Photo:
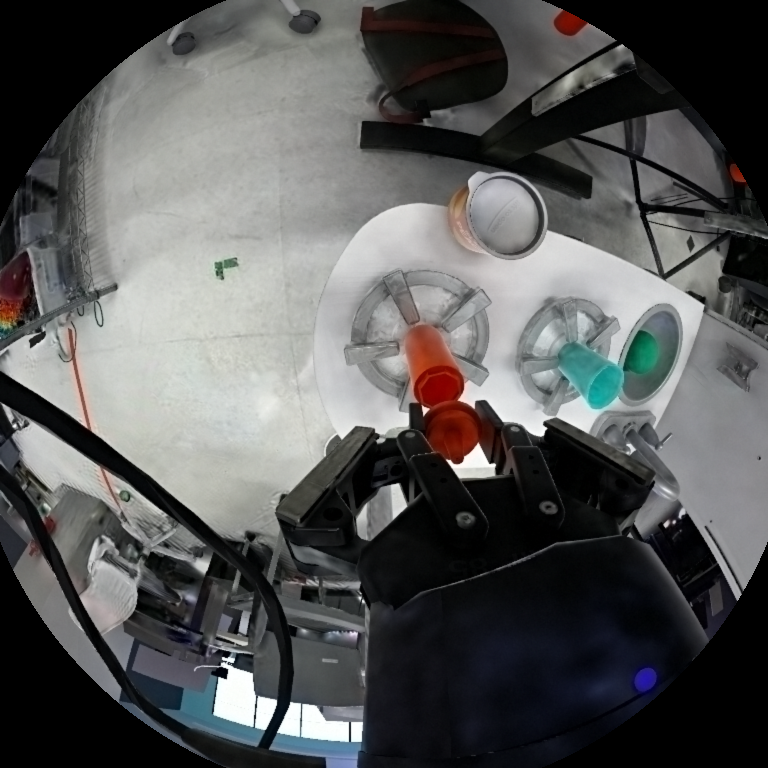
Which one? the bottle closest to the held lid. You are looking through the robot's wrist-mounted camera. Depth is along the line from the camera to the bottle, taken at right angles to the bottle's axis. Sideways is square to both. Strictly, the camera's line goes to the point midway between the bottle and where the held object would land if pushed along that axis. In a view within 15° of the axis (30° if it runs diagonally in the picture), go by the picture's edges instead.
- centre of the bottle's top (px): (440, 391)
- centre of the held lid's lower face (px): (450, 428)
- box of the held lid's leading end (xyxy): [419, 399, 480, 454]
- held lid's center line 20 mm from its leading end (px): (456, 446)
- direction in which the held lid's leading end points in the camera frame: [0.06, -0.32, 0.95]
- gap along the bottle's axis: 33 mm
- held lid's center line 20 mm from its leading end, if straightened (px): (458, 452)
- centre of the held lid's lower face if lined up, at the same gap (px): (452, 422)
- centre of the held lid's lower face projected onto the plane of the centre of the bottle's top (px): (439, 397)
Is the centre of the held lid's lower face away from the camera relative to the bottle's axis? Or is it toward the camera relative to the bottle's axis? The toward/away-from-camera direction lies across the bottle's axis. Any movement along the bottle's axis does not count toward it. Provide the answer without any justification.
away
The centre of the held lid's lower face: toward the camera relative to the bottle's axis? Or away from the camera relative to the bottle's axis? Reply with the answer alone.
away
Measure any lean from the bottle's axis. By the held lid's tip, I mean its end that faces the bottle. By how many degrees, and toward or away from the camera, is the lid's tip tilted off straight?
12 degrees, away from the camera.
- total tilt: 12 degrees
